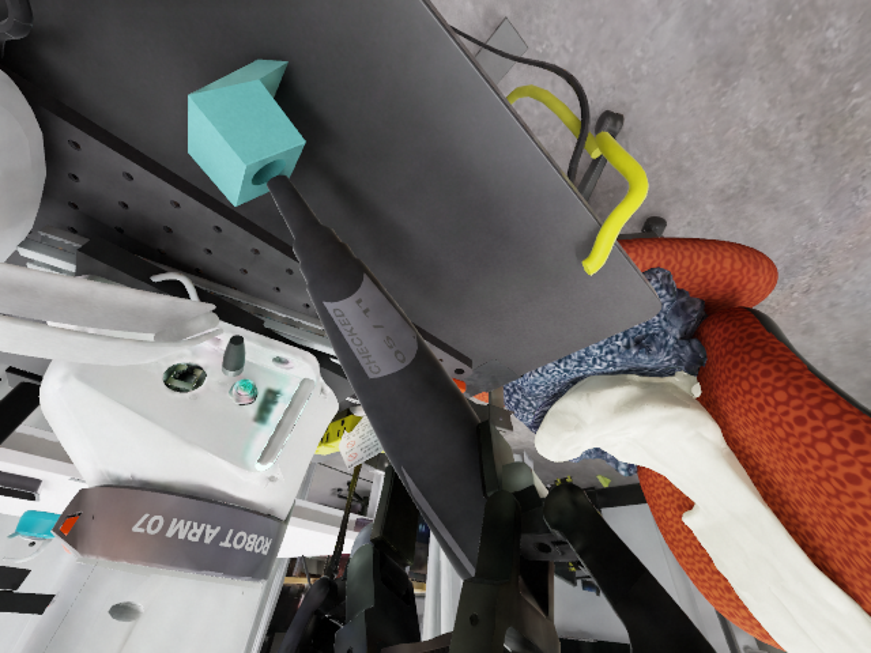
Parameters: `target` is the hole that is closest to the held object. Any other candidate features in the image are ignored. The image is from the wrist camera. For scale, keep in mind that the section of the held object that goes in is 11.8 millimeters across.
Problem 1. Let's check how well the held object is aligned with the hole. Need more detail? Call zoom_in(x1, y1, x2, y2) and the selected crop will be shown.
zoom_in(200, 120, 340, 260)
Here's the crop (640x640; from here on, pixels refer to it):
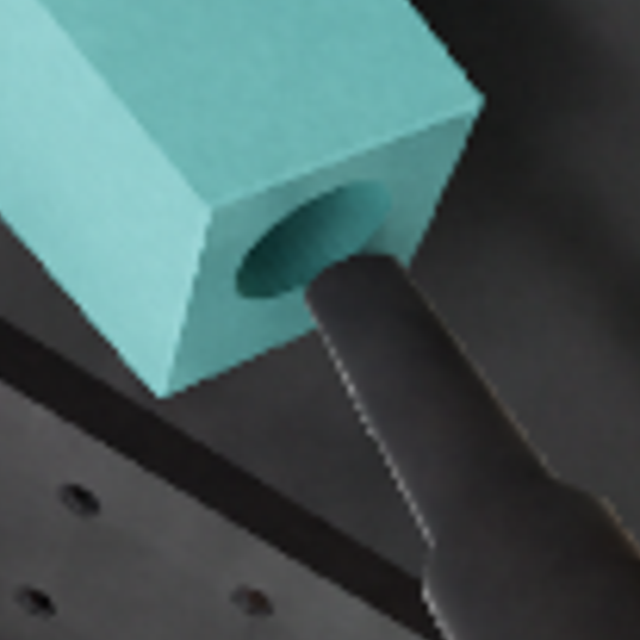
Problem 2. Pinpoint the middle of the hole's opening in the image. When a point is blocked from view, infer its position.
[314, 241]
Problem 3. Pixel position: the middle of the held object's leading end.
[354, 284]
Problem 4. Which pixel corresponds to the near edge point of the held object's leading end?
[337, 260]
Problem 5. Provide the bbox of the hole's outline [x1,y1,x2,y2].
[233, 181, 391, 299]
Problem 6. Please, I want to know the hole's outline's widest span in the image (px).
184
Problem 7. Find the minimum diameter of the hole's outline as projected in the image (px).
71
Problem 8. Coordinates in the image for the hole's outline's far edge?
[335, 268]
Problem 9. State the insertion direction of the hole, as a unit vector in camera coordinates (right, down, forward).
[-0.58, -0.77, -0.26]
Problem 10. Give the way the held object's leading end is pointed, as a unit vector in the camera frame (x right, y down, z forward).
[-0.51, -0.86, -0.06]
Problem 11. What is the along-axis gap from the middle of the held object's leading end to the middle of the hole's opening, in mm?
4.8
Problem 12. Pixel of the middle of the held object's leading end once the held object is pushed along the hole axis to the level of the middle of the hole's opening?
[319, 241]
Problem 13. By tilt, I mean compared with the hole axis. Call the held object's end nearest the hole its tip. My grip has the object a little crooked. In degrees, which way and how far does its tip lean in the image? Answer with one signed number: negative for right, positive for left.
-8°
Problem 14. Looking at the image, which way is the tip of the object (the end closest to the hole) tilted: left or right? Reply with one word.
right
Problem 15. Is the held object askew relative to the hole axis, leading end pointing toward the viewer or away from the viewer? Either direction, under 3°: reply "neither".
Away
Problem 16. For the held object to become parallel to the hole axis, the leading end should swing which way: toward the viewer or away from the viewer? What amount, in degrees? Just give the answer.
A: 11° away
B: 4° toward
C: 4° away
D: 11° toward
D
